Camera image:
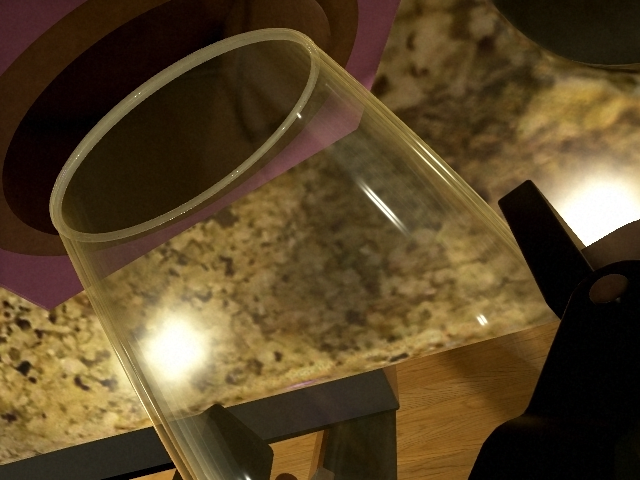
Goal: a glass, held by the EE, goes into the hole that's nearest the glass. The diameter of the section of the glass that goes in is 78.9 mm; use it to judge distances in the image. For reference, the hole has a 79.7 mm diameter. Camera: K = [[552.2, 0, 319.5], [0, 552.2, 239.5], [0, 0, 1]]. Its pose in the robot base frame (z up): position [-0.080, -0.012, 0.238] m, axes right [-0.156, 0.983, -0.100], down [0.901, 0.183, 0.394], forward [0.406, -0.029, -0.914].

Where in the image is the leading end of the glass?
[195, 143]
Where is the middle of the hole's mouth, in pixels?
[187, 130]
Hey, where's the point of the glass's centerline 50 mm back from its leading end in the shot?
[330, 322]
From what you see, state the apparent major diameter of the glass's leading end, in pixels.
317 px
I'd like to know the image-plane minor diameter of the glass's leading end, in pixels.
127 px
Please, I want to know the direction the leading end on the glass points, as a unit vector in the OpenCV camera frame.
[-0.61, -0.79, 0.11]
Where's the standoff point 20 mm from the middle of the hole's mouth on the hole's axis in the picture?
[235, 199]
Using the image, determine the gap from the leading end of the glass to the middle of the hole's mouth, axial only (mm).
4 mm
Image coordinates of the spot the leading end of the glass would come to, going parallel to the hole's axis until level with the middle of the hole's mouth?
[186, 130]
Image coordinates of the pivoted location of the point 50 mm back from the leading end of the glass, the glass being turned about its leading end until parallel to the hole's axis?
[322, 327]
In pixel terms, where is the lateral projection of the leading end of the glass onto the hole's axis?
[196, 143]
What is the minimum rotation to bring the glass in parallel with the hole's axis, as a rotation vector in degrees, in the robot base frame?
[4, -3, 0]
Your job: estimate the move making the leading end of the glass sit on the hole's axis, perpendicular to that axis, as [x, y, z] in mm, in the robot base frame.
[0.1, 0.2, -0.5]
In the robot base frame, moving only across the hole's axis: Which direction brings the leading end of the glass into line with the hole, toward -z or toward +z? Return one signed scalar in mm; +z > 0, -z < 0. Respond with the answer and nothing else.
0
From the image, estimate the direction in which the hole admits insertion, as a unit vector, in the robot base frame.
[-0.55, -0.71, -0.43]
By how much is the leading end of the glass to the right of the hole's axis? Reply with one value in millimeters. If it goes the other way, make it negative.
0
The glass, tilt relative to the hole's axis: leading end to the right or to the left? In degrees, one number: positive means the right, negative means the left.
-2
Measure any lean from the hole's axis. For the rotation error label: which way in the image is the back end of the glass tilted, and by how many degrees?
Right, 2°
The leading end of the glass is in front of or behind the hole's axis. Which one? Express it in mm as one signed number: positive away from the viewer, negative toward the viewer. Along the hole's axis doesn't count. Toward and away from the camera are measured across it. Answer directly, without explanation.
0
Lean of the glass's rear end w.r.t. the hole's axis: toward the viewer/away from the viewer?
Away
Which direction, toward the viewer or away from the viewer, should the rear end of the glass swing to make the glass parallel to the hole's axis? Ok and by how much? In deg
Toward, 5°
